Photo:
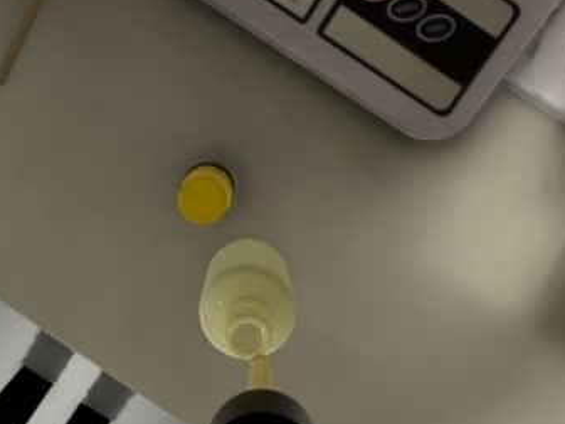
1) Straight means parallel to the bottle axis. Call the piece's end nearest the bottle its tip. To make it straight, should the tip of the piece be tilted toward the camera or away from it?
The tip should be tilted 9° toward the camera.
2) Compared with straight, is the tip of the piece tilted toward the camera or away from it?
The tip is tilted 9° away from the camera.
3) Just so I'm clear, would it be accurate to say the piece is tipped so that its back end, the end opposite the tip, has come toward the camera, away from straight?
Yes
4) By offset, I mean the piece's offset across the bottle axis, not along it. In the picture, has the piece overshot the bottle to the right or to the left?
It has overshot to the right.
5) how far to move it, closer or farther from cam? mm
farther, 4.2 mm
